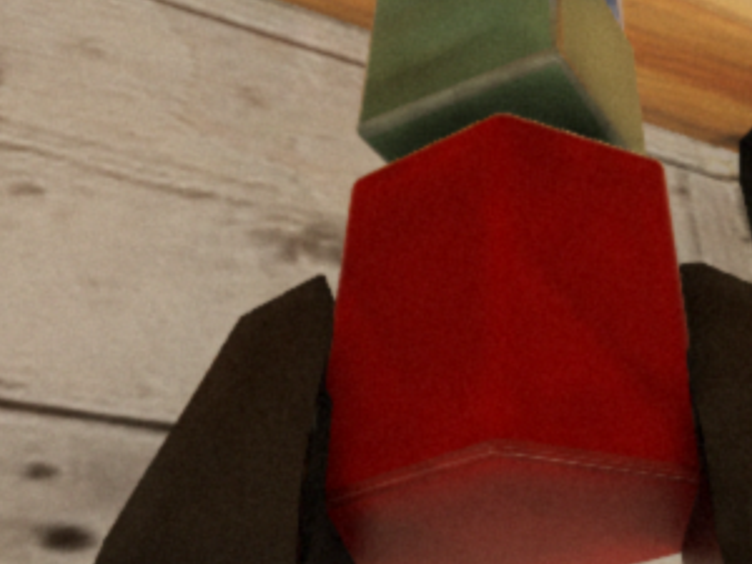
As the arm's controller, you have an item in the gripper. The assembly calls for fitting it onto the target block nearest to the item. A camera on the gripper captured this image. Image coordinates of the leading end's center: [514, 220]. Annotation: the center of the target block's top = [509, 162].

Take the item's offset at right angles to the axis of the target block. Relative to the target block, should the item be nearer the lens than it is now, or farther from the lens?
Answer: Nearer
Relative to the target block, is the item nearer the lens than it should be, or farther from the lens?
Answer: Farther
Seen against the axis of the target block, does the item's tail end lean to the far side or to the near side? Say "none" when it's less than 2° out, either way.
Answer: none
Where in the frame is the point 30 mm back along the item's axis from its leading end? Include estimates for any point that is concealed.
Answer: [524, 444]
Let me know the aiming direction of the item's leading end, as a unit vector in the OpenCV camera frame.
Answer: [-0.07, -0.76, 0.65]
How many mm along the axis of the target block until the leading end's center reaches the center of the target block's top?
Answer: 7 mm
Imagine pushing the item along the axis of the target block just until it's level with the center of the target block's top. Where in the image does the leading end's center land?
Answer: [513, 176]
